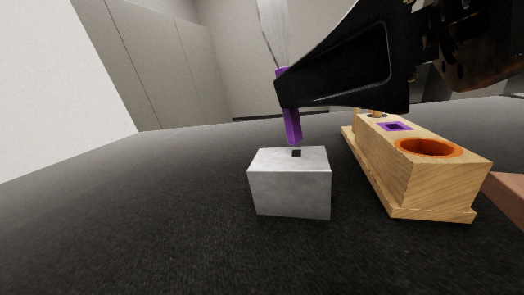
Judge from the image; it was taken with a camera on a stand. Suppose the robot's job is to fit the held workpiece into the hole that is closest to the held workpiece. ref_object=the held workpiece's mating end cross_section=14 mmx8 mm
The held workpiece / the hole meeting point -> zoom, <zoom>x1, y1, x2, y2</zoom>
<zoom>230, 80, 330, 180</zoom>
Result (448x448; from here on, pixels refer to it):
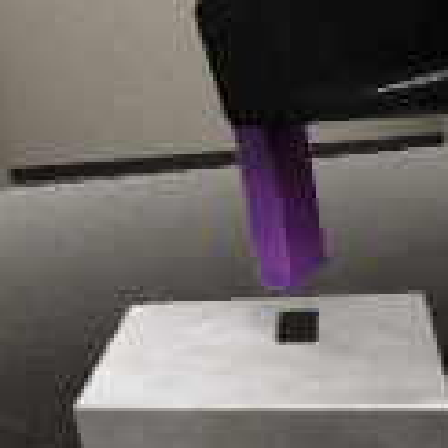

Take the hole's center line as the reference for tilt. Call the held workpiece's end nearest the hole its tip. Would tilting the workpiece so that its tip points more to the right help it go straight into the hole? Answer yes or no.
no

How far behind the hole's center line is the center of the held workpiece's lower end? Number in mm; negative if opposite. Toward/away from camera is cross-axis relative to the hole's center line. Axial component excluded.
+0.2

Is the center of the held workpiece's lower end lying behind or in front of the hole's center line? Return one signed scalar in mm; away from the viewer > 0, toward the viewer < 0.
+0.2

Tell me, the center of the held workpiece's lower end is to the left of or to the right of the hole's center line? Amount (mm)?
Right, 0.3 mm

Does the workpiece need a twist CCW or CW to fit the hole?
It needs a 27° twist CCW.

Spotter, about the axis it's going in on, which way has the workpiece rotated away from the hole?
Clockwise
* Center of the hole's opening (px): x=297, y=326
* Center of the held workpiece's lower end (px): x=294, y=278
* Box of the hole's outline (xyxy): [273, 309, 319, 344]
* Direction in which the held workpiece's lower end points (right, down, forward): [0.23, 0.90, 0.36]
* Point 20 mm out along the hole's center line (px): x=290, y=235
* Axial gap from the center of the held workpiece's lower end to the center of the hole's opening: 10.8 mm
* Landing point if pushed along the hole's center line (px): x=298, y=325
